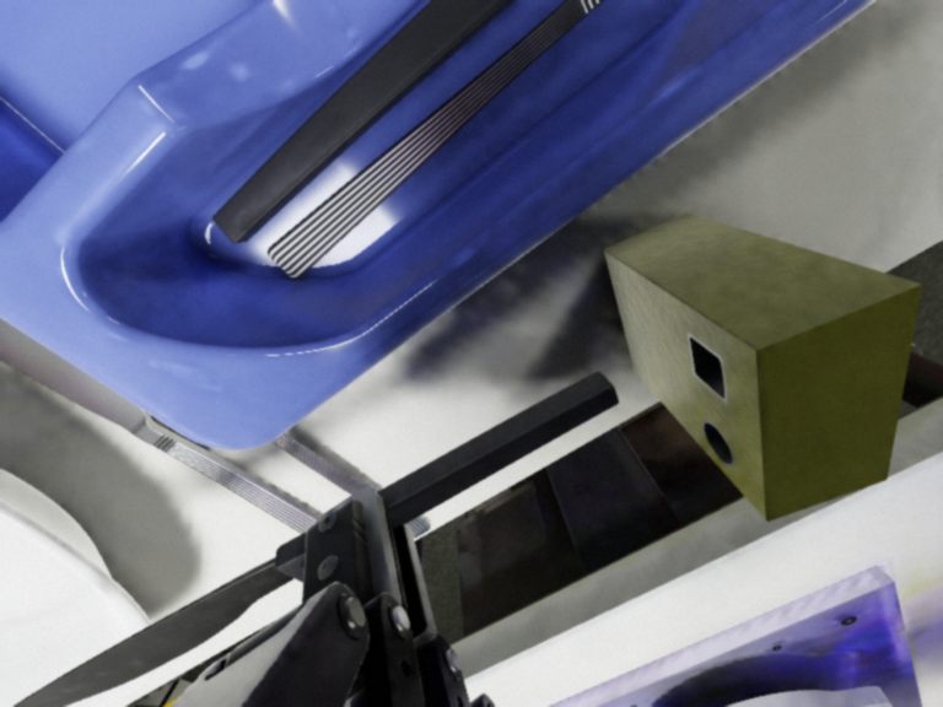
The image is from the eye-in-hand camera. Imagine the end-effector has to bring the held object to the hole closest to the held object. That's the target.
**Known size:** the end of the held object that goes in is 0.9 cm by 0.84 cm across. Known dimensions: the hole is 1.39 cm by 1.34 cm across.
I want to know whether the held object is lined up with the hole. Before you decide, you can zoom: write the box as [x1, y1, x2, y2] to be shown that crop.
[550, 230, 800, 480]
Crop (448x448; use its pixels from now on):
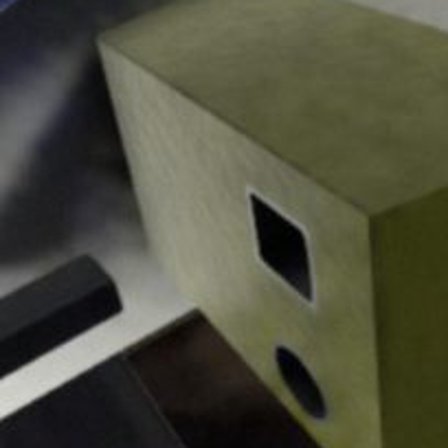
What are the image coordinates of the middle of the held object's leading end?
(106, 280)
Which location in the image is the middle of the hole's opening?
(281, 247)
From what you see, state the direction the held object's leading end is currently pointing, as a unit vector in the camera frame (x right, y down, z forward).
[0.87, -0.50, -0.04]
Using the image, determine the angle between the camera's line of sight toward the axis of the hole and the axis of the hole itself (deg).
69
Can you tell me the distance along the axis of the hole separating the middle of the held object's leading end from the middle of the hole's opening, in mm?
24.3
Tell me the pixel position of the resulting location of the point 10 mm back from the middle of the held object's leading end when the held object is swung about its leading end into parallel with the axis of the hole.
(49, 303)
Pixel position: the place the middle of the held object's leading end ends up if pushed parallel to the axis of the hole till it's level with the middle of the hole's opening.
(248, 223)
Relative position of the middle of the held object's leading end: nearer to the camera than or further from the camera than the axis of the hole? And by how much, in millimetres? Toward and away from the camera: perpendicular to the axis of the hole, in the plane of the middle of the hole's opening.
6.7 mm further
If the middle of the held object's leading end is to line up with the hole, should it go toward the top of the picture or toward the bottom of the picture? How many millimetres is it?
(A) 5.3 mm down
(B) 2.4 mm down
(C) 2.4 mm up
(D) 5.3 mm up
A
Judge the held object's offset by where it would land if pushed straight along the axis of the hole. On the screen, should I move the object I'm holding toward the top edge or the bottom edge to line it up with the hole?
bottom
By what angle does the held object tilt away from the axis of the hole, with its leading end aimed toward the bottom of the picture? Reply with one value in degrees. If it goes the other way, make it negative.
-7
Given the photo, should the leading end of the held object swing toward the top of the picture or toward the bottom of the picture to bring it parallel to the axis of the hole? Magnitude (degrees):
7 deg down
